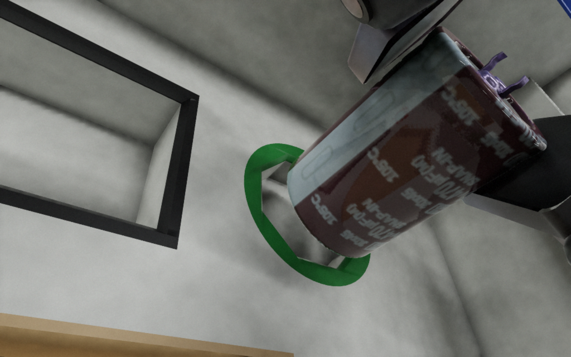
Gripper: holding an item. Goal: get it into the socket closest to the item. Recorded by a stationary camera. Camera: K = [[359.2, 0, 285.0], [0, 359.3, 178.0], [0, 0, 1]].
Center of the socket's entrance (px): (312, 207)
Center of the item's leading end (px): (329, 206)
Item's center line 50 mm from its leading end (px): (513, 67)
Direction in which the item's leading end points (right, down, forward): [-0.60, 0.55, 0.57]
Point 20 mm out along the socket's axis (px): (366, 165)
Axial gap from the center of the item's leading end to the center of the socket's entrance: 0.49 cm
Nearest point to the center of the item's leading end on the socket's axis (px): (324, 198)
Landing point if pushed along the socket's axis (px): (317, 215)
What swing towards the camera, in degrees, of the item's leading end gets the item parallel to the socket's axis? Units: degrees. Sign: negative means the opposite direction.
-1
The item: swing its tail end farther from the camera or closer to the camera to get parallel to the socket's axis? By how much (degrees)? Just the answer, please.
Closer, 1 deg
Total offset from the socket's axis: 0.26 cm
